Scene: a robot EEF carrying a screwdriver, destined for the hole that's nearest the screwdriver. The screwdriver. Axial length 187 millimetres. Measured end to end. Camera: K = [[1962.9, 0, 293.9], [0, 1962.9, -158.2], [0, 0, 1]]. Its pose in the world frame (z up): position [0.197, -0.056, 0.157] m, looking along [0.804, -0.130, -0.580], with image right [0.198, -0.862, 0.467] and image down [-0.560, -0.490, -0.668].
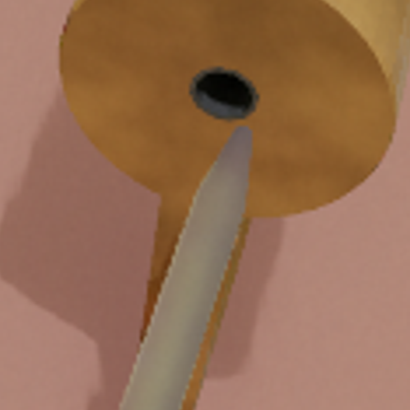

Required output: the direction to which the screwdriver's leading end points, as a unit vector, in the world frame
[1.00, 0.00, 0.03]

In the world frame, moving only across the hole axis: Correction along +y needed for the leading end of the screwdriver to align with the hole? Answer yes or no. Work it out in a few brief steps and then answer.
Move right ≈ -2.6 mm, along [0.00, -0.97, 0.24]
Move farther from the camera ≈ 0.0 mm, along [0.00, -0.24, -0.97]
y: -2.6 × -0.97 + 0.0 × -0.24 = 2.5 mm
Final answer: Yes

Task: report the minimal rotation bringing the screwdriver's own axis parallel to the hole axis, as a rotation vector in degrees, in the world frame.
[0, 2, 0]

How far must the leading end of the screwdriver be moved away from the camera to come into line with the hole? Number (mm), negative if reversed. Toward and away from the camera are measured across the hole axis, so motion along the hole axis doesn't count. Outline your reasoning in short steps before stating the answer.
Leading end at (243, 132), hole at (223, 94)
Gap along the axis ≈ 3.5 mm
Pushed straight in, it lands at (252, 104)
Its miss has a component of 0.3 px farther from the camera
Scale that way ≈ 8.66 px/mm
Offset = 0.3 / 8.66 = 0.0 mm
Final answer: 0.0

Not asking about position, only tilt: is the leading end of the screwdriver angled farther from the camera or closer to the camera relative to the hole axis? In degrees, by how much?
Closer, 2 degrees

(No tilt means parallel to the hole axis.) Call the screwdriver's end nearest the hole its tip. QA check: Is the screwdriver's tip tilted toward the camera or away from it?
The tip is tilted 2° toward the camera.

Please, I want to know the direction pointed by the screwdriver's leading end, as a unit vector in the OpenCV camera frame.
[0.21, -0.58, 0.79]
